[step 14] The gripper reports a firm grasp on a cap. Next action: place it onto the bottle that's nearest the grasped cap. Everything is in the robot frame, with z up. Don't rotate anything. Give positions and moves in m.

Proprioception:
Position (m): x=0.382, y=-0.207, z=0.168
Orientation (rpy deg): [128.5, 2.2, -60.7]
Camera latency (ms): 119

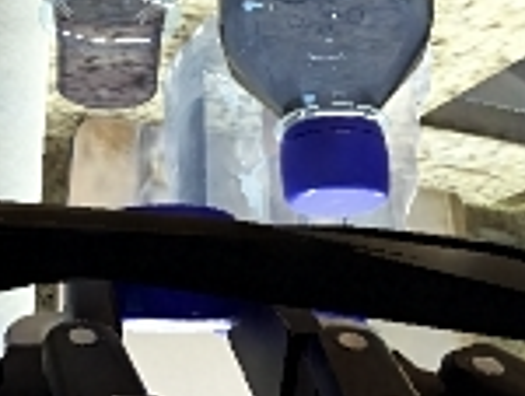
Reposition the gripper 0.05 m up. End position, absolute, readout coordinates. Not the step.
x=0.382, y=-0.207, z=0.218
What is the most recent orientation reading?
[128.5, 2.2, -60.7]
